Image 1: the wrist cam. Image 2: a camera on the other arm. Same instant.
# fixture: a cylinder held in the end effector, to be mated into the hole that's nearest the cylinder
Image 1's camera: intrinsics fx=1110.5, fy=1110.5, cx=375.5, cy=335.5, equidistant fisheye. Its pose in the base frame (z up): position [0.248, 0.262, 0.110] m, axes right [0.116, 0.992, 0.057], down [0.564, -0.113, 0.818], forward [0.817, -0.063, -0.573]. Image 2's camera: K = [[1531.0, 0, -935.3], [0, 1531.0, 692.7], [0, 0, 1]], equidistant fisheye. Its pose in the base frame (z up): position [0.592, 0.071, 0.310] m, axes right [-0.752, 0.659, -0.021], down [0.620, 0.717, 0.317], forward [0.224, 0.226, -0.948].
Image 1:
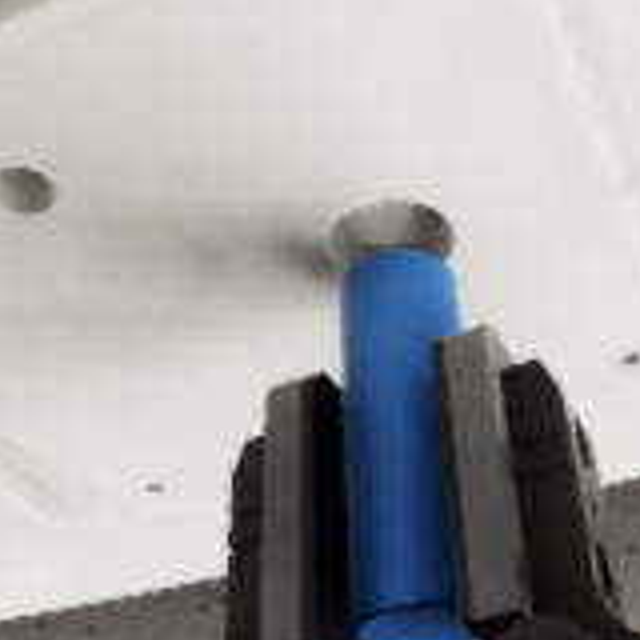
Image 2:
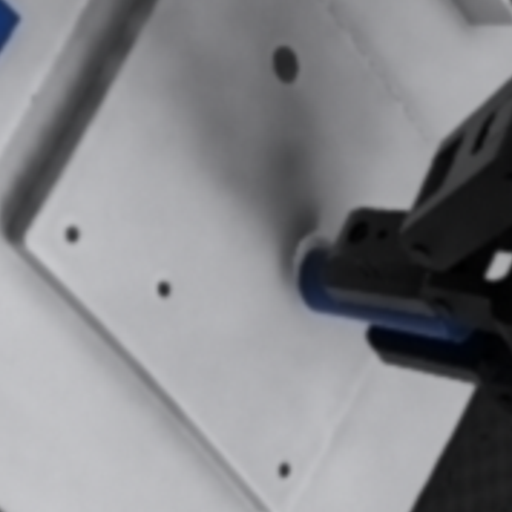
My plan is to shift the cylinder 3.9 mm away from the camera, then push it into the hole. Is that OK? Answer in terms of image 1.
No. That move goes the wrong way. Shift the cylinder 3.9 mm towards the camera. Then slide it straight in.
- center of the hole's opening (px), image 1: (390, 244)
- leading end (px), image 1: (397, 285)
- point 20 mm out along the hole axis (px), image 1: (400, 368)
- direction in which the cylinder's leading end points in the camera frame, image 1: [-0.05, -0.82, 0.57]
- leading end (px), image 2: (319, 279)
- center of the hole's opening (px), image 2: (317, 267)
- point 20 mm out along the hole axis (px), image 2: (371, 276)
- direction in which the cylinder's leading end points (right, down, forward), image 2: [0.03, -0.32, 0.95]
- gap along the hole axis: 4.0 mm
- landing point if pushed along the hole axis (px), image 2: (308, 277)
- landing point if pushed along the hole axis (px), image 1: (395, 262)
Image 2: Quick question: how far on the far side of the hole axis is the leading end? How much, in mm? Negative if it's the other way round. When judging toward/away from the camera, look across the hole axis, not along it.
-2.9
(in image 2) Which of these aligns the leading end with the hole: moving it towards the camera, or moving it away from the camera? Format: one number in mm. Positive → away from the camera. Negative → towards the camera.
2.9
